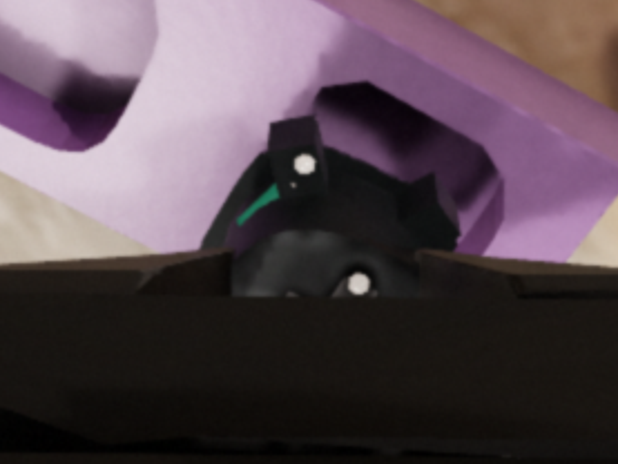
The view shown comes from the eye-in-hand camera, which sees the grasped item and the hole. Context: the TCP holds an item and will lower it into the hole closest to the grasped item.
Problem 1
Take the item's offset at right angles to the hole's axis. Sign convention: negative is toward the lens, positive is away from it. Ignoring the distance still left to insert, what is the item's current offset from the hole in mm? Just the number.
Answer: 1.5
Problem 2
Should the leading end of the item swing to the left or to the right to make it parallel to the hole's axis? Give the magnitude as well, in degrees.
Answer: 7° right
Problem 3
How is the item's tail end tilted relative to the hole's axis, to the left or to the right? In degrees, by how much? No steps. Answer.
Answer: 7° right
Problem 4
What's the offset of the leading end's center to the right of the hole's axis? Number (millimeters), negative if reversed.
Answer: -6.7
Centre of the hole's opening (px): (379, 210)
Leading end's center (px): (330, 239)
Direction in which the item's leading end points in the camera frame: [0.00, -0.48, 0.88]
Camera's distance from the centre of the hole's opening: 19.3 cm
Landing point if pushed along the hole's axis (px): (337, 209)
